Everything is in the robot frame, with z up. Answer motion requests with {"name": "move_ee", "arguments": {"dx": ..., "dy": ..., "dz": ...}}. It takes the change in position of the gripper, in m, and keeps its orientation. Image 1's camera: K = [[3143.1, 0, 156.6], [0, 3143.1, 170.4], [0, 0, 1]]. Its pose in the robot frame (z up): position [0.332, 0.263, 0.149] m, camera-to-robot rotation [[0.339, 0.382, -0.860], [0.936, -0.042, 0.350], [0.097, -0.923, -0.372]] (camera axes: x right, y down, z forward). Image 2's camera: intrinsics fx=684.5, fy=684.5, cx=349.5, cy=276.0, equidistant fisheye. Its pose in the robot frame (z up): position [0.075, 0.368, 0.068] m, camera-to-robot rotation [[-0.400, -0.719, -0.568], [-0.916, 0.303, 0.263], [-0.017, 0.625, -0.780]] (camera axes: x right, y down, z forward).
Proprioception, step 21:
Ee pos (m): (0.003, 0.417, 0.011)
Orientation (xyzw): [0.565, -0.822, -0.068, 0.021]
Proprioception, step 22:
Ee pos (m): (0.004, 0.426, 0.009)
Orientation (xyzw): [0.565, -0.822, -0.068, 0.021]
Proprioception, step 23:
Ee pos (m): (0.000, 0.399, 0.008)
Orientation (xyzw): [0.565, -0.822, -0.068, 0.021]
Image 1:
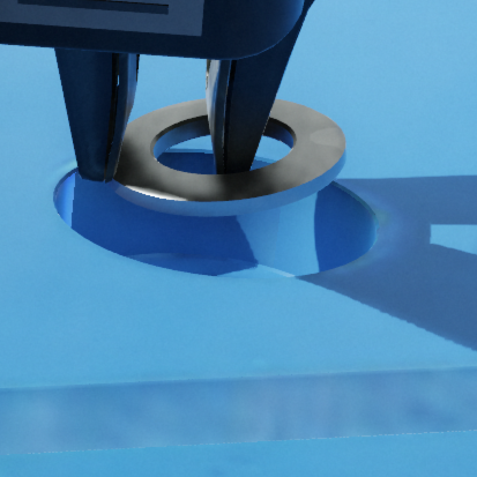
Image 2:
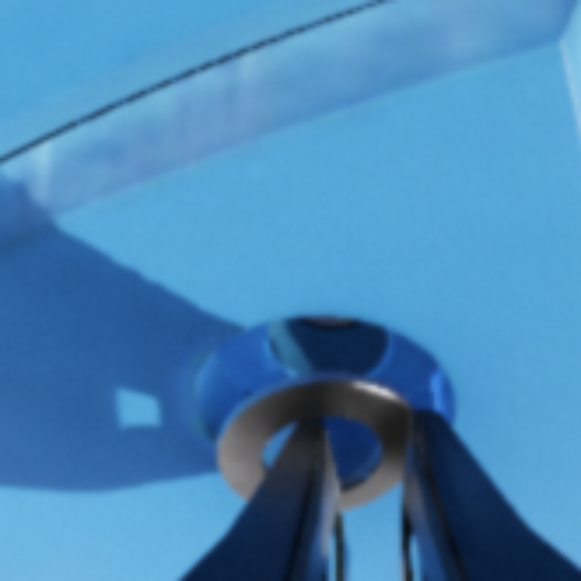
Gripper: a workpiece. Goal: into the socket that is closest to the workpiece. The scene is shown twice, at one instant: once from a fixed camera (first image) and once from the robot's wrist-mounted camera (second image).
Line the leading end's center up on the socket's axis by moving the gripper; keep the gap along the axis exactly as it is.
{"name": "move_ee", "arguments": {"dx": -0.001, "dy": 0.000, "dz": 0.000}}

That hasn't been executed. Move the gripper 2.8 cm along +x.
{"name": "move_ee", "arguments": {"dx": 0.028, "dy": 0.000, "dz": 0.000}}
